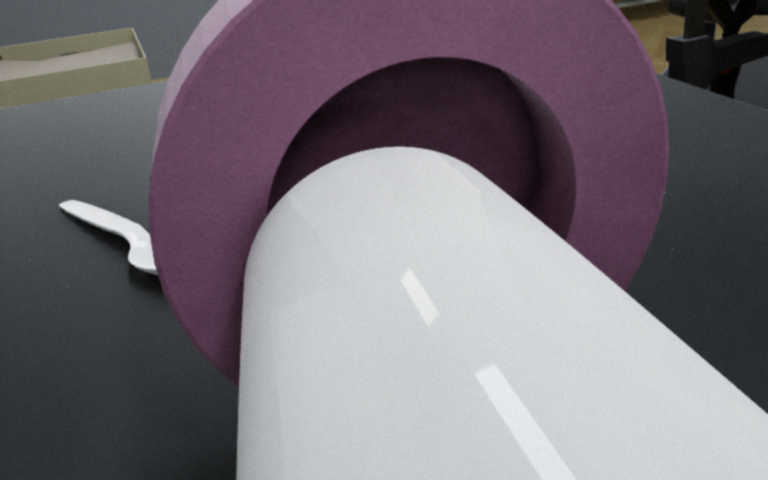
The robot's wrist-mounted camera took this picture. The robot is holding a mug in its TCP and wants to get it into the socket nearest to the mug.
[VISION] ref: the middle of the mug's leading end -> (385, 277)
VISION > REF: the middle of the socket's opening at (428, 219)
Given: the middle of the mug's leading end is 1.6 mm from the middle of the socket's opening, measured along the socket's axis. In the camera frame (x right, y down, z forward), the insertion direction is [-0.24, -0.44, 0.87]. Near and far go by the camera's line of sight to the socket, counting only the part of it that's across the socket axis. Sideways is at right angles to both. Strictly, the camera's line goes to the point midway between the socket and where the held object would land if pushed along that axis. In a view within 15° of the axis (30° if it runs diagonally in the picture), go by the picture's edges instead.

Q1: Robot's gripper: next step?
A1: Move the mug 16.0 mm right and 7.3 mm toward the camera. Then push it straight in.
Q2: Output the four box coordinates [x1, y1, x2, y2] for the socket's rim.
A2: [266, 58, 576, 353]
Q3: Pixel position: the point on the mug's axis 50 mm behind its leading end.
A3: (446, 410)
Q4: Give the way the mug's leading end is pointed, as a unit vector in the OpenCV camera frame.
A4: [-0.22, -0.45, 0.86]
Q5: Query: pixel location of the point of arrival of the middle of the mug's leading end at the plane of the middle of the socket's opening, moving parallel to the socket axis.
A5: (384, 274)
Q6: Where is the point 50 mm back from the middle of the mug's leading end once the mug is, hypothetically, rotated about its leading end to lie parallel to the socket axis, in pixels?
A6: (449, 407)
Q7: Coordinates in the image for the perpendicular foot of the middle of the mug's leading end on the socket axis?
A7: (430, 221)
